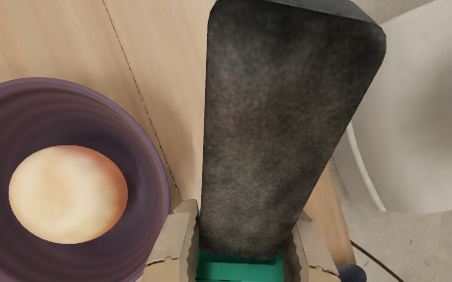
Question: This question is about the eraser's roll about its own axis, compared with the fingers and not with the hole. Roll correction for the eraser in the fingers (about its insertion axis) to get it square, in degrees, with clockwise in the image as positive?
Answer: -2°
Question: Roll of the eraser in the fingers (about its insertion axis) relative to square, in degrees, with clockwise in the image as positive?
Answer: 2°
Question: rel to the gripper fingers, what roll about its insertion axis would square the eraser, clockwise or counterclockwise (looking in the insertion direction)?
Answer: counterclockwise
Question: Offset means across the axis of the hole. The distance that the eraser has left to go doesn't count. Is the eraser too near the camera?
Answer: No
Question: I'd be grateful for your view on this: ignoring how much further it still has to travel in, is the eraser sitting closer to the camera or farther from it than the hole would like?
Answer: farther
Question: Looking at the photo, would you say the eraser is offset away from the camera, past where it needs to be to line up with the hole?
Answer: Yes
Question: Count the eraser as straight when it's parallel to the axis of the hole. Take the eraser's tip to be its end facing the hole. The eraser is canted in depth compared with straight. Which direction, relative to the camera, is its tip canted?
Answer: Away from the camera
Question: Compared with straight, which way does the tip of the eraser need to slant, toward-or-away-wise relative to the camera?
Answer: Toward the camera
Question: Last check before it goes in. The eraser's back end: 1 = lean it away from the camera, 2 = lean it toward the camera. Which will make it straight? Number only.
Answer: 1
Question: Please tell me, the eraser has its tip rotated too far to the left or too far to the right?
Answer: Too far to the left.
